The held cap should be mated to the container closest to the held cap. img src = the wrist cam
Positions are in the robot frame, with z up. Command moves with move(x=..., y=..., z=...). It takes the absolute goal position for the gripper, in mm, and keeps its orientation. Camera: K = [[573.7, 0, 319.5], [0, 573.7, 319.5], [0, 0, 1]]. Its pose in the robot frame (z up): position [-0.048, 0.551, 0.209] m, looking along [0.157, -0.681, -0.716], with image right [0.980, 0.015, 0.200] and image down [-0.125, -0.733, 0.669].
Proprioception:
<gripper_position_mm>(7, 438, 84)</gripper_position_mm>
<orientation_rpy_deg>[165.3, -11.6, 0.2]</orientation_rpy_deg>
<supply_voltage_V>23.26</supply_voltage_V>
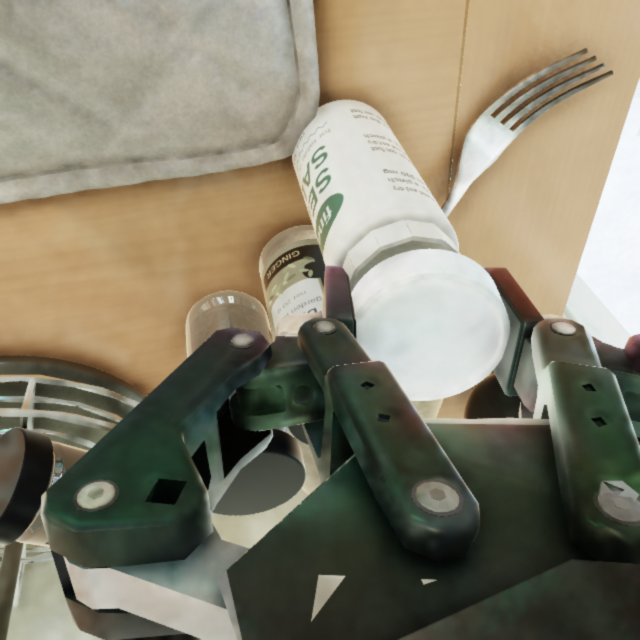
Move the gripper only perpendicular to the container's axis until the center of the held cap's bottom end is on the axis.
move(x=7, y=437, z=84)
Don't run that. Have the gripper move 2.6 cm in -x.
move(x=-19, y=438, z=84)
